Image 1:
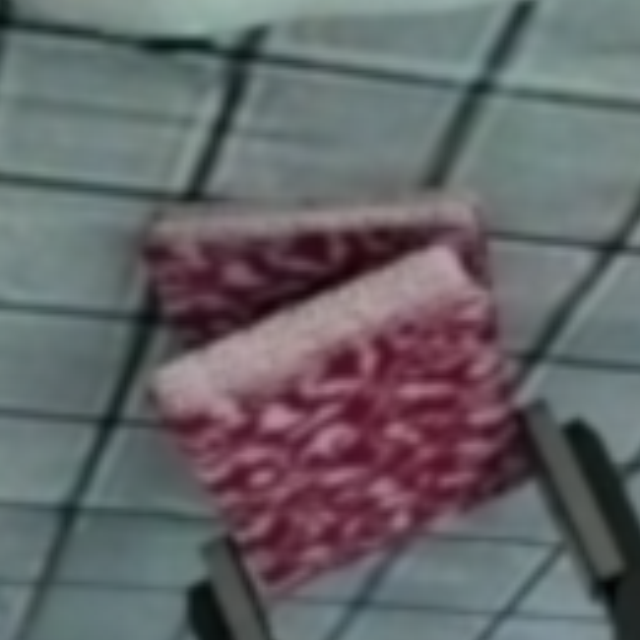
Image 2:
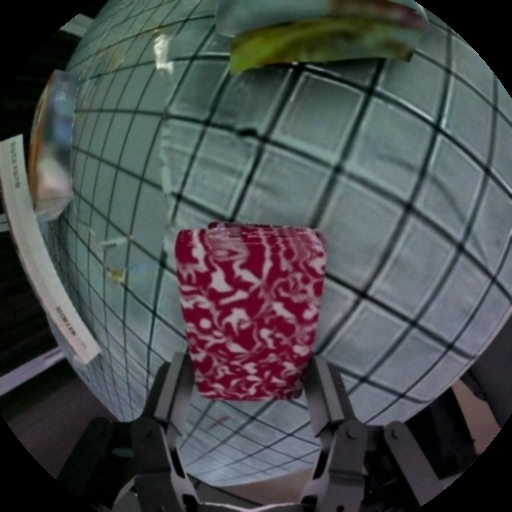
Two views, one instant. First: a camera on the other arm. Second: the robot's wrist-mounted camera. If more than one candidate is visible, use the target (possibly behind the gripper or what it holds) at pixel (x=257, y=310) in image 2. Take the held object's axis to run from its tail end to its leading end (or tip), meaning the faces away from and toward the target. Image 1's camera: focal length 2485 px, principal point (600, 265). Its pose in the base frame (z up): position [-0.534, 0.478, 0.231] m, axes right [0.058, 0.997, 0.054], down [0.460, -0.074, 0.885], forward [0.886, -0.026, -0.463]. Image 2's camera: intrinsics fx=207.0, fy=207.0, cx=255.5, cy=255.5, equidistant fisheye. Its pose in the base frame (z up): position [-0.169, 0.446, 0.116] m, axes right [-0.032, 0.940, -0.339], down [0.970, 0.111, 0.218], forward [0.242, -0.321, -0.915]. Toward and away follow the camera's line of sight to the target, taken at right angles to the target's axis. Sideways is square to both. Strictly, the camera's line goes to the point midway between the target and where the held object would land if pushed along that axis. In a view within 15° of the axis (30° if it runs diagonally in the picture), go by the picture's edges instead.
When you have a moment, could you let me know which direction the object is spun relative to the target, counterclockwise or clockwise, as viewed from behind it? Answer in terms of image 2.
Counterclockwise

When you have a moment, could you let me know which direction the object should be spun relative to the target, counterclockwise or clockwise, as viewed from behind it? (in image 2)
Clockwise

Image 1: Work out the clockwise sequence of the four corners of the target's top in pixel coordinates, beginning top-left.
(132, 244), (470, 218), (515, 426), (230, 447)

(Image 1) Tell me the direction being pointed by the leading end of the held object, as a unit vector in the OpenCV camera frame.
[-0.41, -0.79, 0.45]

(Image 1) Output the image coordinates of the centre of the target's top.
(339, 343)

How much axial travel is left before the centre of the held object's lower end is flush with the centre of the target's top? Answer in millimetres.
14.1 mm

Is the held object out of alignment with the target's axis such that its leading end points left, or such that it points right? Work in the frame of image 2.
Left

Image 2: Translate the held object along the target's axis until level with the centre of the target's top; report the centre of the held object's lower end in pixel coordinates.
(257, 310)

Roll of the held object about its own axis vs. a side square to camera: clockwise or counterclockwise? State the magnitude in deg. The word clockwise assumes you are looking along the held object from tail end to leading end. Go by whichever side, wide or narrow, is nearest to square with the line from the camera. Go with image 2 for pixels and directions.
Counterclockwise, 1.8°

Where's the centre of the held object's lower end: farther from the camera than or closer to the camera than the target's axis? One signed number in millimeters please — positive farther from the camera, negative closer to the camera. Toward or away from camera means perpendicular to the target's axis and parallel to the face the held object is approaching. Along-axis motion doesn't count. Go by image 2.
0.1

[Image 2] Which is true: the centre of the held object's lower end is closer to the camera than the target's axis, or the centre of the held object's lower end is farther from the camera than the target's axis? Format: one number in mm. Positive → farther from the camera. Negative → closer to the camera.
0.1

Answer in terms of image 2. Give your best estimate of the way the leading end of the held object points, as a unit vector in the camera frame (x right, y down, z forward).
[-0.03, -0.24, 0.97]

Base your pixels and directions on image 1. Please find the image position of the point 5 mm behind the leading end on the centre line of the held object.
(352, 434)

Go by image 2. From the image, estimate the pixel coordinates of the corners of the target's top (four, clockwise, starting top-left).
(206, 221), (324, 229), (300, 380), (213, 357)

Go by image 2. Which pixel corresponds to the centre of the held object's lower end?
(247, 324)

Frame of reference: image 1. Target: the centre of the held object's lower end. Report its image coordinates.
(342, 412)

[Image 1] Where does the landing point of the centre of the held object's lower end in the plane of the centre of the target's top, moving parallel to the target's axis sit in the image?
(342, 343)

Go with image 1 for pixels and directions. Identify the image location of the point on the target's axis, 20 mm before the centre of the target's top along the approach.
(340, 440)

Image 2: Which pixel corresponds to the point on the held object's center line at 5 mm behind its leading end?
(247, 330)

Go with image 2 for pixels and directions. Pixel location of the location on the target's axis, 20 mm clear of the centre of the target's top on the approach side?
(242, 329)

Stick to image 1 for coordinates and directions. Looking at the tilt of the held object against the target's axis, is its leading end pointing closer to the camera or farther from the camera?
Farther

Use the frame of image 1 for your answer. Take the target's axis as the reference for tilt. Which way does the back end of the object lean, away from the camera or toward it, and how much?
Toward the camera, 3.7 degrees.

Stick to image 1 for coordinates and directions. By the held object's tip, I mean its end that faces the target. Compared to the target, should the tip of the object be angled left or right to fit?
Right.
